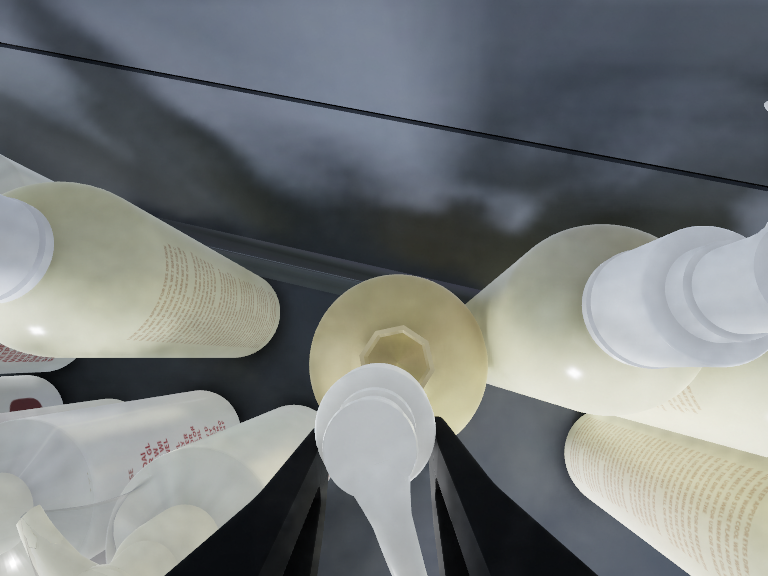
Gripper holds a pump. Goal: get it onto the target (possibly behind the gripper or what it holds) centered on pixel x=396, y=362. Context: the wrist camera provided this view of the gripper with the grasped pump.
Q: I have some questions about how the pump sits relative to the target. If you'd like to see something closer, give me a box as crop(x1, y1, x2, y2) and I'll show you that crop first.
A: crop(250, 246, 580, 576)
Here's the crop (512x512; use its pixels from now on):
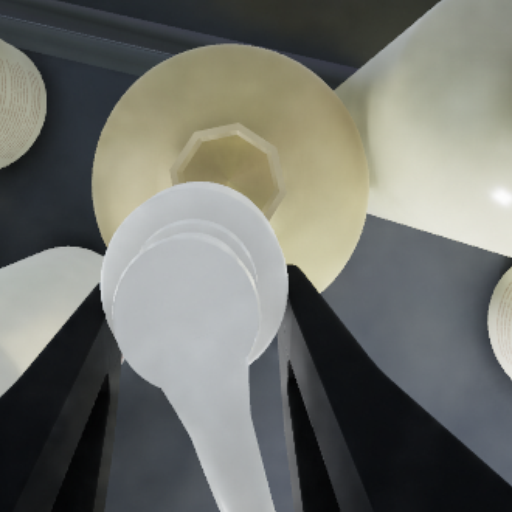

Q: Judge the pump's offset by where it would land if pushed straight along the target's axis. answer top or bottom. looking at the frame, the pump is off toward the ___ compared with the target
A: bottom

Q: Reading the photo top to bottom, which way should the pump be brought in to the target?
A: Toward the top

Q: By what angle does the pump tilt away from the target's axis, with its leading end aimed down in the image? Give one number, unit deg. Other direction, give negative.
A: -1

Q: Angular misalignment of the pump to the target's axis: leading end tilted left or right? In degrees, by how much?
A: 1° left

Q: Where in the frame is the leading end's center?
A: [199, 263]

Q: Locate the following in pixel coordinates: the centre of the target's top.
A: [227, 181]

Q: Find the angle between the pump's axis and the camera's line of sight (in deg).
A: 9

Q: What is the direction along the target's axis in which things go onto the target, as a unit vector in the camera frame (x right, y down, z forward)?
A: [0.05, 0.17, 0.98]

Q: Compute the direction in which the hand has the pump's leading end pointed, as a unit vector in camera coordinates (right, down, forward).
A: [0.03, 0.16, 0.99]

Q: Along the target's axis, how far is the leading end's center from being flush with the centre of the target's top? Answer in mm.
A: Unclear when looking along the axis: probably 1 to 15 mm. A side view would settle it.

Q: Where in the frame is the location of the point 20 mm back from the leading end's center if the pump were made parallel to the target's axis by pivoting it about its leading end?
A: [191, 281]

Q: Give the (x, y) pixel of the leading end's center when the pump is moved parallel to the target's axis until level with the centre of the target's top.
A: [202, 255]
